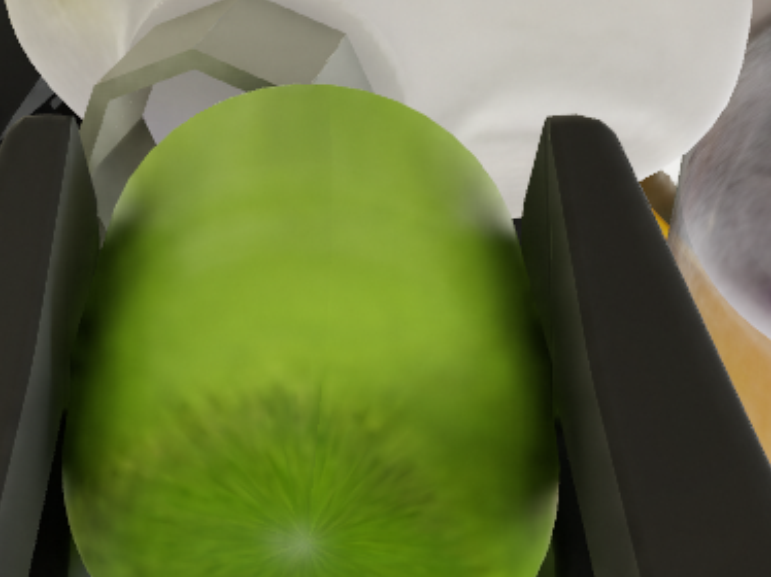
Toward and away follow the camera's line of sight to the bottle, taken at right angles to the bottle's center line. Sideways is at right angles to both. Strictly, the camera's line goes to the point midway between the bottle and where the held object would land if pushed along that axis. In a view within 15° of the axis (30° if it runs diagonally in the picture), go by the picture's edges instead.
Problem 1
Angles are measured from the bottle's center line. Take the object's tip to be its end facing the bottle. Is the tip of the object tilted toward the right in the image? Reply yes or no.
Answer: no
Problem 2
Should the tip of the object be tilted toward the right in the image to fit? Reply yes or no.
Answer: yes
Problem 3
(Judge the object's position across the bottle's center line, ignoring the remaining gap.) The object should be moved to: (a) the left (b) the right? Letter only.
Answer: a
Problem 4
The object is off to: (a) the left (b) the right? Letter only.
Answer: b
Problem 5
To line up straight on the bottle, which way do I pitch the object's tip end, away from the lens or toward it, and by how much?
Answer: Toward the lens, 10.0°
